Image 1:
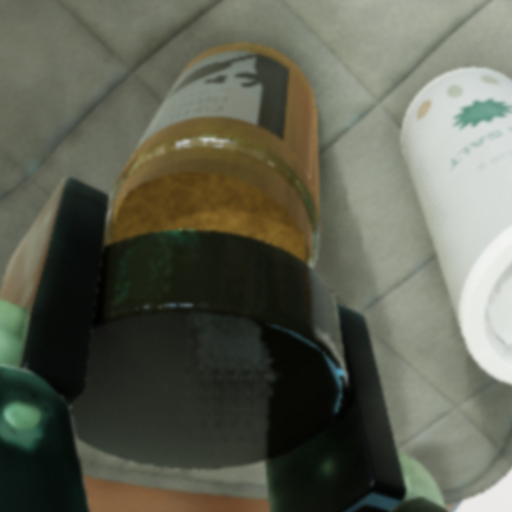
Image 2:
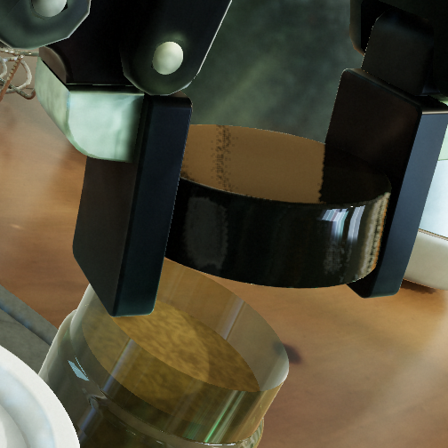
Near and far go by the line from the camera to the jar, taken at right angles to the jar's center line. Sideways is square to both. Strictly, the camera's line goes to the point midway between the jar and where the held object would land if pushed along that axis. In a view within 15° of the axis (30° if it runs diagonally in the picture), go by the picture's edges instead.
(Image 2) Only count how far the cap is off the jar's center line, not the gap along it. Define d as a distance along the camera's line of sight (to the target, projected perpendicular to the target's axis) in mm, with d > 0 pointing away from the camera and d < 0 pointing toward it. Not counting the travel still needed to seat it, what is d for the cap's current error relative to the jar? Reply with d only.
-2
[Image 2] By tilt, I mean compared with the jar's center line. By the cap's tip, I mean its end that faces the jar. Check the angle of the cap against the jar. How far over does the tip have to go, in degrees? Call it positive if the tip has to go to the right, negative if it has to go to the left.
-16.8°
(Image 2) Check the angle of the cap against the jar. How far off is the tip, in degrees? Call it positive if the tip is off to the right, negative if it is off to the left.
+16.8°
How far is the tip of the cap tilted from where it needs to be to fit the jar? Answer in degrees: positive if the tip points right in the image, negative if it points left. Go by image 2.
+16.8°
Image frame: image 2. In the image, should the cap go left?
Yes
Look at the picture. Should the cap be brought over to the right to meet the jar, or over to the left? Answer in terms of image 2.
left
